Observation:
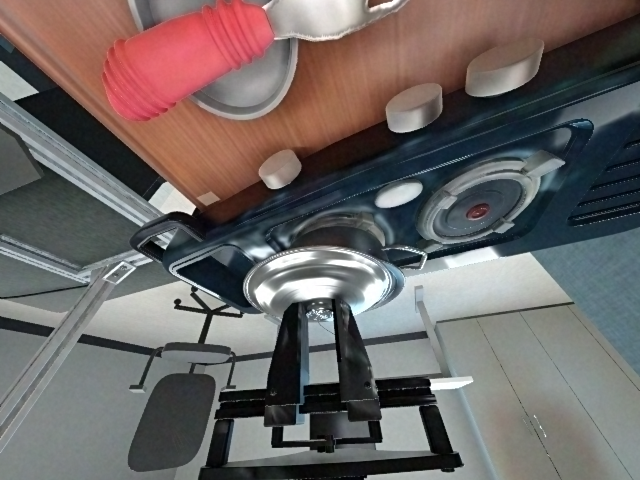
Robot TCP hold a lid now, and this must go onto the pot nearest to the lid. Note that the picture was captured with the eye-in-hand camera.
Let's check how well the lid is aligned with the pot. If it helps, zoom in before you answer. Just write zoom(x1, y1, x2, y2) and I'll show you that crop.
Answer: zoom(170, 40, 490, 360)
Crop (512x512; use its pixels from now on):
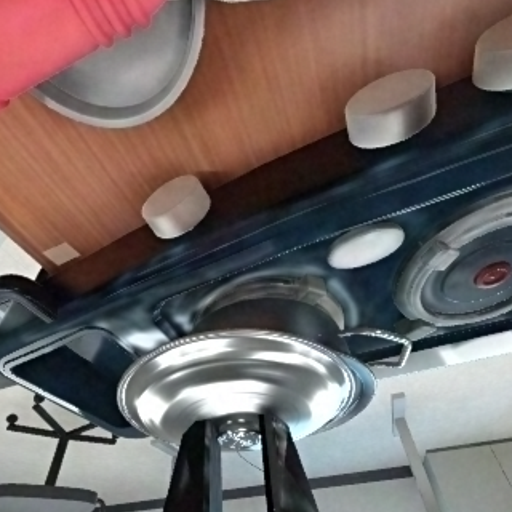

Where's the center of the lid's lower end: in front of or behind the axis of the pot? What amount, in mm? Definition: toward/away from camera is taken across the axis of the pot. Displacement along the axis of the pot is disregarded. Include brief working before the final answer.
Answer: Leading end at (237, 400), pot at (268, 405)
Gap along the axis ≈ 6.2 mm
Pushed straight on, it lands at (236, 386)
Its miss has a component of 20.3 px toward the viewer
Scale that way ≈ 1.02 px/mm
Offset = 20.3 / 1.02 = 19.9 mm
Answer: 19.9 mm in front

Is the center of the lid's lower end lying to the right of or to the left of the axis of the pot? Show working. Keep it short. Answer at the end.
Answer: Leading end at (237, 400), pot at (268, 405)
Gap along the axis ≈ 6.2 mm
Pushed straight on, it lands at (236, 386)
Its miss has a component of 29.9 px to the left
Scale that way ≈ 2.21 px/mm
Offset = 29.9 / 2.21 = 13.5 mm
Answer: left

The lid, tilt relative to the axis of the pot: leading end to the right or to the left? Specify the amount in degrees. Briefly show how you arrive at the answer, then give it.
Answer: Leading end at (237, 400)
10 mm back along its center line: (238, 423)
If it were straight, that would be at (238, 423)
The difference has a component of 0.4 px to the right
At about 2.53 px/mm, that's 0.4 / 2.53 = 0.2 mm
Its rear end leans asin(0.2 / 10) = 1° that way, so its leading end points to the left
Answer: 1 degree left

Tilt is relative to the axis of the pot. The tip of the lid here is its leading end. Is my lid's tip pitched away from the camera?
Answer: Yes.

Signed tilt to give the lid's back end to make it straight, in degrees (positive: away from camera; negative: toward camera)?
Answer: +3°
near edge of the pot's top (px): (268, 343)
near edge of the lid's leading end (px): (226, 325)
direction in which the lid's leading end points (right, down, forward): [-0.05, -0.73, 0.68]
